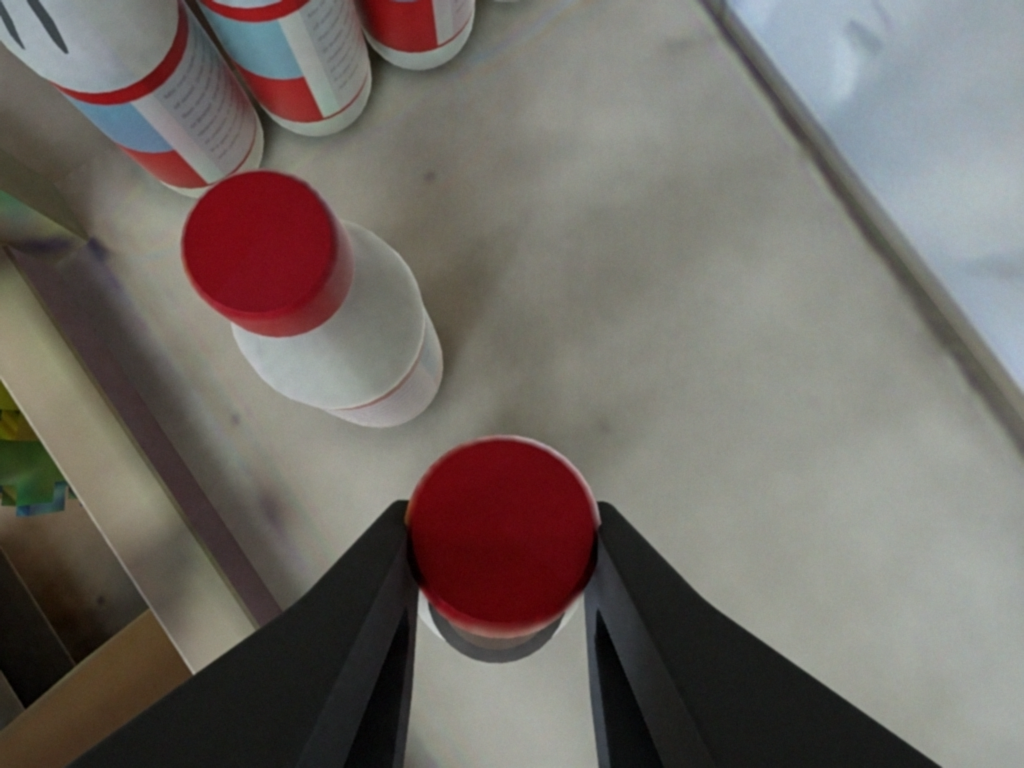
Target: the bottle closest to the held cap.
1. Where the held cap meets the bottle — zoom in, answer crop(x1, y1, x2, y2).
crop(300, 340, 710, 750)
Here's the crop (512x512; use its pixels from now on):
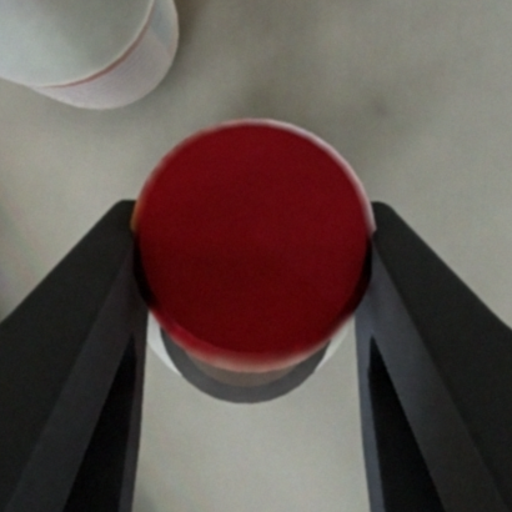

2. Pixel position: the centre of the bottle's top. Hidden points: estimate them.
(246, 312)

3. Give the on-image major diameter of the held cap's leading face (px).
229

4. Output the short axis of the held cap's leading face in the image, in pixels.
225

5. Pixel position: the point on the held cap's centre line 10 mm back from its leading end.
(252, 241)

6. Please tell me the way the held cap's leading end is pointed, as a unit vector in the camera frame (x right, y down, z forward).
[-0.02, 0.31, 0.95]

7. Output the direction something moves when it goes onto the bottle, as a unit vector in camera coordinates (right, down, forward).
[-0.02, 0.11, 0.99]

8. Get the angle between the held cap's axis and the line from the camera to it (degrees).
7

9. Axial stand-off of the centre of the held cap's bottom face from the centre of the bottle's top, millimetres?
Unclear when looking along the axis: about 0 to 12 mm. A look from the side would settle it.

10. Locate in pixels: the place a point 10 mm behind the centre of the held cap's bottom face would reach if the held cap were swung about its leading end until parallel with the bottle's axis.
(253, 262)

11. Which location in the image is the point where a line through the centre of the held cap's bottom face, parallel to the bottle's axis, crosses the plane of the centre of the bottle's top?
(251, 248)

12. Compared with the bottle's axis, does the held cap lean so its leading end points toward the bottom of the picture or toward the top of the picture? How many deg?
12 deg down

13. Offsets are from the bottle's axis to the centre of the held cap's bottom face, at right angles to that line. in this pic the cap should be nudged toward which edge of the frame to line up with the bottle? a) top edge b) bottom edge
b

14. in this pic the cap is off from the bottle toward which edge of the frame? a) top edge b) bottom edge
a

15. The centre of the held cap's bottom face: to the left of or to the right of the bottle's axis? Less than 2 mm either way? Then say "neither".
neither
